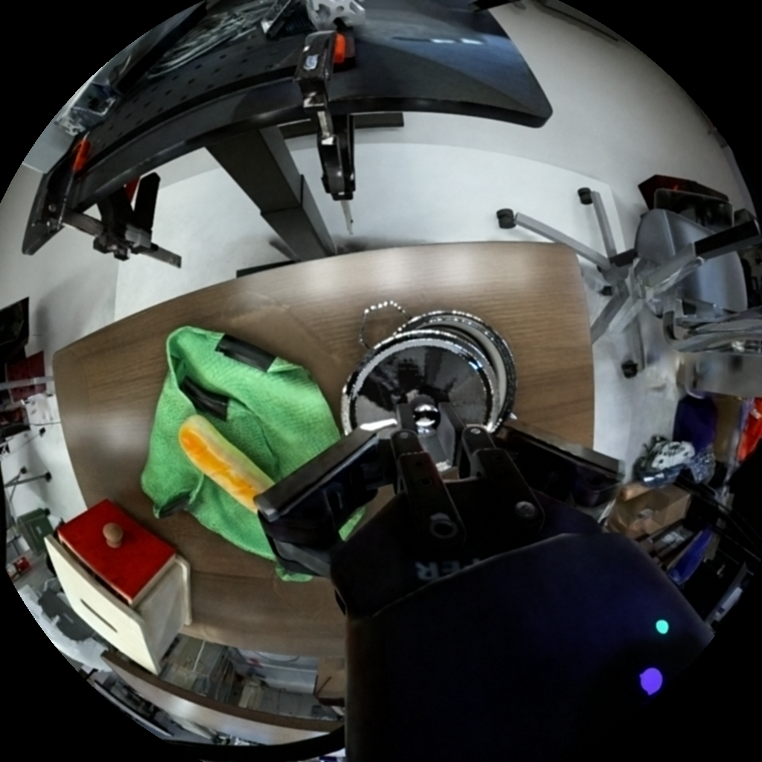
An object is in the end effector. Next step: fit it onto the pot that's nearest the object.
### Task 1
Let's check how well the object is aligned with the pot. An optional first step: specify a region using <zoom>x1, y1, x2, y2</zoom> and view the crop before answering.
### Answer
<zoom>230, 260, 570, 600</zoom>
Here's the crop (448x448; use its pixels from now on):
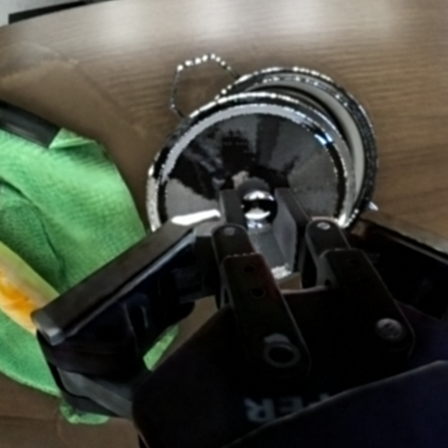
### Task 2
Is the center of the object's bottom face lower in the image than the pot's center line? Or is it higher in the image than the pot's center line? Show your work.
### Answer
Leading end at x=254, y=199, pot at x=288, y=169
Gap along the axis ≈ 12.6 mm
Pushed straight on, it lands at x=250, y=194
Its miss has a component of 25.2 px toward the bottom of the picture
Scale that way ≈ 2.01 px/mm
Offset = 25.2 / 2.01 = 12.5 mm
So: lower
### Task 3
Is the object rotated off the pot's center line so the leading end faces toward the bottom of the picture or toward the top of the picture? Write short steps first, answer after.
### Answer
Leading end at x=254, y=199
10 mm back along its center line: x=257, y=208
If it were straight, that would be at x=257, y=204
The difference has a component of 4.6 px toward the bottom of the picture
At about 2.25 px/mm, that's 4.6 / 2.25 = 2.0 mm
Its tail end leans asin(2.0 / 10) = 12° that way, so its leading end points toward the top of the picture
So: up
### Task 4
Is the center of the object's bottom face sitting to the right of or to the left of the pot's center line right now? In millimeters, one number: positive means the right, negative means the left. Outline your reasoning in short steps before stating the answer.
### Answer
Leading end at x=254, y=199, pot at x=288, y=169
Gap along the axis ≈ 12.6 mm
Pushed straight on, it lands at x=250, y=194
Its miss has a component of 38.1 px to the left
Scale that way ≈ 1.99 px/mm
Offset = 38.1 / 1.99 = 19.1 mm
So: -19.1
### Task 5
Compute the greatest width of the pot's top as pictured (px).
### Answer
198
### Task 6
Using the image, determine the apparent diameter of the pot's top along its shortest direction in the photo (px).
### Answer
188
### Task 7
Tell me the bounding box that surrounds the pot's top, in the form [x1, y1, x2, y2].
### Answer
[187, 67, 378, 263]
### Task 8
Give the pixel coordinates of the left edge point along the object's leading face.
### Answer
x=146, y=200
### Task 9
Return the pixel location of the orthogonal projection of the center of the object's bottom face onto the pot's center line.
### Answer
x=295, y=172
